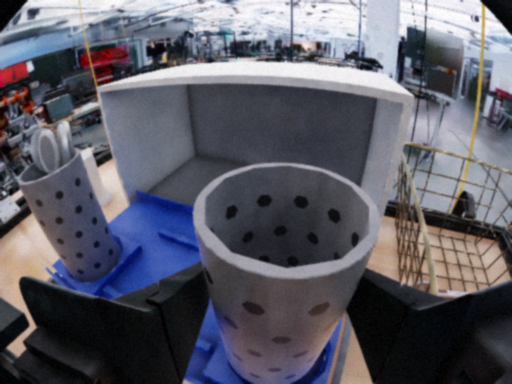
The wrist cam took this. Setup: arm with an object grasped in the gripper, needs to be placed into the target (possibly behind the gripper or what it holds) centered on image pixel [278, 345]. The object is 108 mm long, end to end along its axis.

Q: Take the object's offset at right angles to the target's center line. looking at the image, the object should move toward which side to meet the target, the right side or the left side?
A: the right side

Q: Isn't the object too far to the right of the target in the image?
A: No

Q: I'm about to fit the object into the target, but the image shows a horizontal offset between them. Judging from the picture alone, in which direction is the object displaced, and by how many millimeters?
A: Left, 4.3 mm.

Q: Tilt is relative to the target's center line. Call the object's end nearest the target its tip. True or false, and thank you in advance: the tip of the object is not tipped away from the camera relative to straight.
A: True
